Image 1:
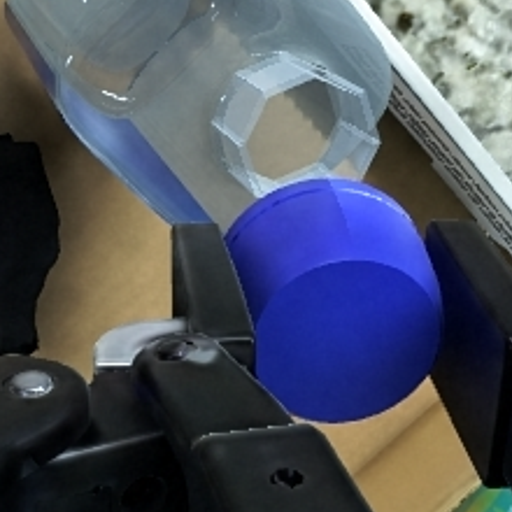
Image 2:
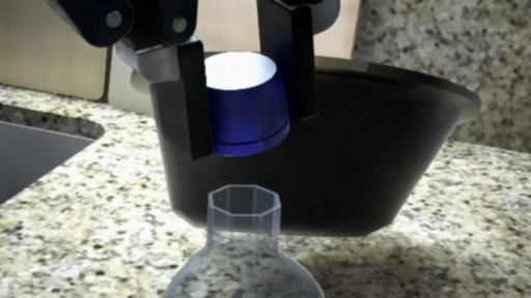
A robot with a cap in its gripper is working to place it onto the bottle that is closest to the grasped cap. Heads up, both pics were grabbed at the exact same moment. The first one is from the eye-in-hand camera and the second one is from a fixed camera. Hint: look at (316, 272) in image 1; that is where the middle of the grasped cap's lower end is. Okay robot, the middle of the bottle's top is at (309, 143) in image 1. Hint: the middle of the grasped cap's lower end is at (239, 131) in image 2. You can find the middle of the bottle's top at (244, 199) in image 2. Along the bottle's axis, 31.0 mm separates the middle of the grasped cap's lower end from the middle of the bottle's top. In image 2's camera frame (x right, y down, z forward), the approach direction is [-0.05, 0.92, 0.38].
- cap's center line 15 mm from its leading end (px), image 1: (336, 320)
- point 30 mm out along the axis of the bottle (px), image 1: (379, 192)
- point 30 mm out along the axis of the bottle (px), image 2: (247, 117)
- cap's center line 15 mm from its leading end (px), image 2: (236, 88)
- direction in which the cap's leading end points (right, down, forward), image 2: [0.04, 0.85, 0.53]
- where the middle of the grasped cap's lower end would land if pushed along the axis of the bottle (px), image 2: (235, 219)
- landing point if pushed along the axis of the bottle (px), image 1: (254, 211)
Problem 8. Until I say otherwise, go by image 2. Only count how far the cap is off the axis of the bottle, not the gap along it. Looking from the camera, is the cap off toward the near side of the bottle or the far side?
Near side
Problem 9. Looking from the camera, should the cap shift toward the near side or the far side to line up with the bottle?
Far side
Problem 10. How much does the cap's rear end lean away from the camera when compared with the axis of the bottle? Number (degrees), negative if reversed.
-9
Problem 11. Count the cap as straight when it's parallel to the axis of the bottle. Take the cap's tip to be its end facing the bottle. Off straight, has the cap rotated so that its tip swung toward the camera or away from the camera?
Away from the camera
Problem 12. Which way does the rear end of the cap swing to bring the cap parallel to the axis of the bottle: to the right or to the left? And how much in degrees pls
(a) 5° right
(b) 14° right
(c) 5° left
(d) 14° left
a
